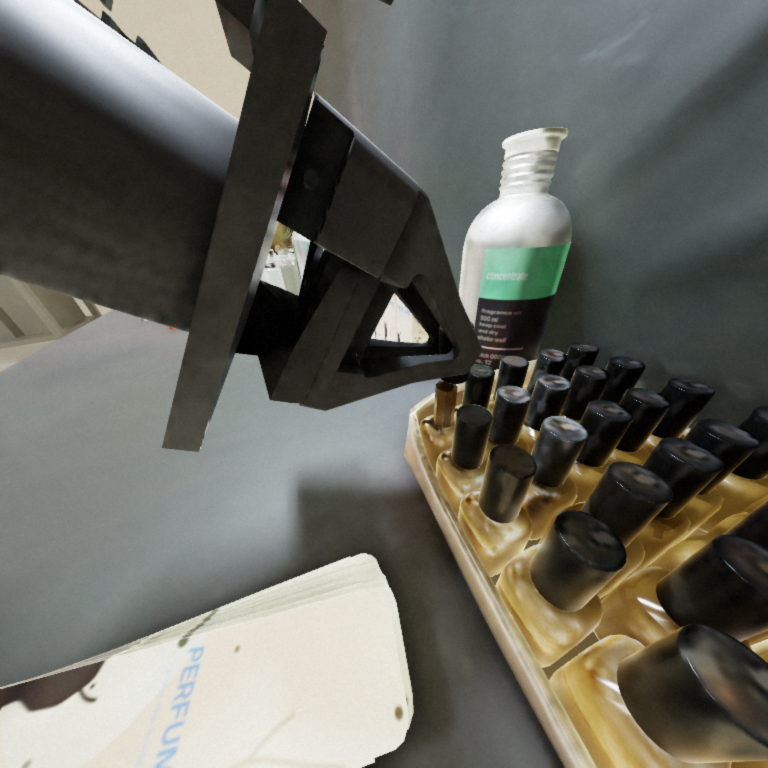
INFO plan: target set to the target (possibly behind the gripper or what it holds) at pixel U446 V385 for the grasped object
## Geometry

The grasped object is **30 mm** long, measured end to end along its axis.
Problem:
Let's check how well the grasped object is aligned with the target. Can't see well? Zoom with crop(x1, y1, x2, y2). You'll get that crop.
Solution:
crop(390, 340, 490, 440)
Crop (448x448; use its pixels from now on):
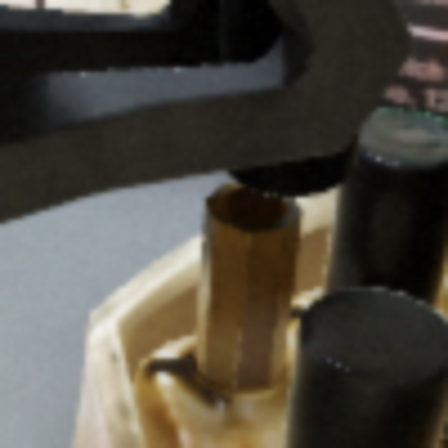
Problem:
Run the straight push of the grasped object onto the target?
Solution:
Not yet. Swing the grasped object's back end 3° right and 4° farther from the camera, pivoting on its bottom. Move the grasped object 4 mm left. Then slide it straight on.
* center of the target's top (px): (253, 205)
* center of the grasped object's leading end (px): (288, 163)
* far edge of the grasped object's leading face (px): (291, 127)
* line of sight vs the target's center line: 57°
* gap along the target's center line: 7 mm
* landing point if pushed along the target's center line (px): (283, 209)
